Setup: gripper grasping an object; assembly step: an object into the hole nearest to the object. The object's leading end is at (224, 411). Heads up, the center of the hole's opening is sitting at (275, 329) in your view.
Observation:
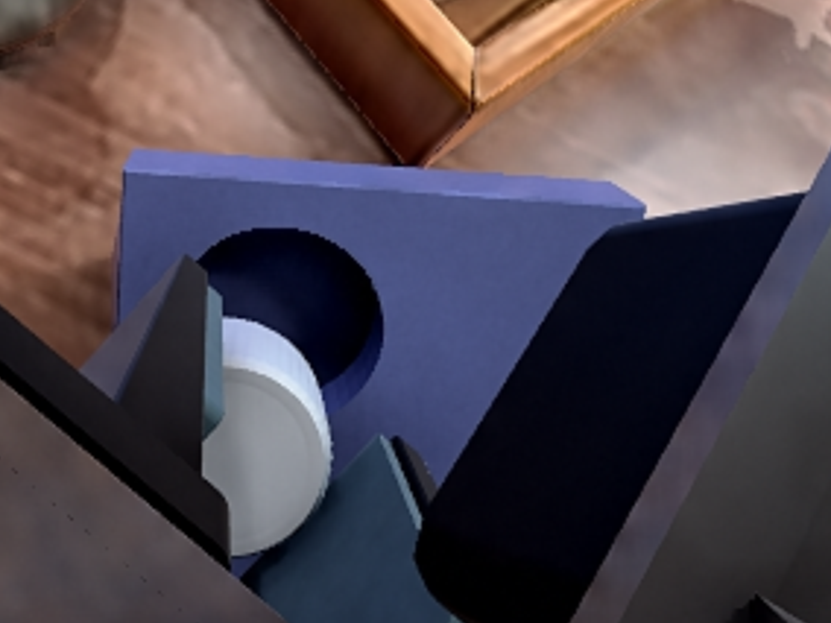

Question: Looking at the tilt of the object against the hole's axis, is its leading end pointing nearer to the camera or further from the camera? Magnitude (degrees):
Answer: further, 5 degrees
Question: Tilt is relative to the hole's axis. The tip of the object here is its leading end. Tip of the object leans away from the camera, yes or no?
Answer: Yes
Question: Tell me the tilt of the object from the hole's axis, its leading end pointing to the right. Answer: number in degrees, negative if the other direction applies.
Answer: -1
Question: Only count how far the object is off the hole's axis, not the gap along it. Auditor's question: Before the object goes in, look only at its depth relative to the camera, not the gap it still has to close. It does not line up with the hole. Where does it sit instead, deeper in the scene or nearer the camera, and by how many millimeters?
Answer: Deeper in the scene, 9.7 mm
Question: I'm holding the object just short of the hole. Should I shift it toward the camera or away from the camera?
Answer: I should shift it toward the camera.
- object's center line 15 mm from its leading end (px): (224, 458)
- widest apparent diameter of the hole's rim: 214 px
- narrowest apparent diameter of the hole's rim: 200 px
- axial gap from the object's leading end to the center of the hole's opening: 0.62 cm
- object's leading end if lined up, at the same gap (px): (277, 347)
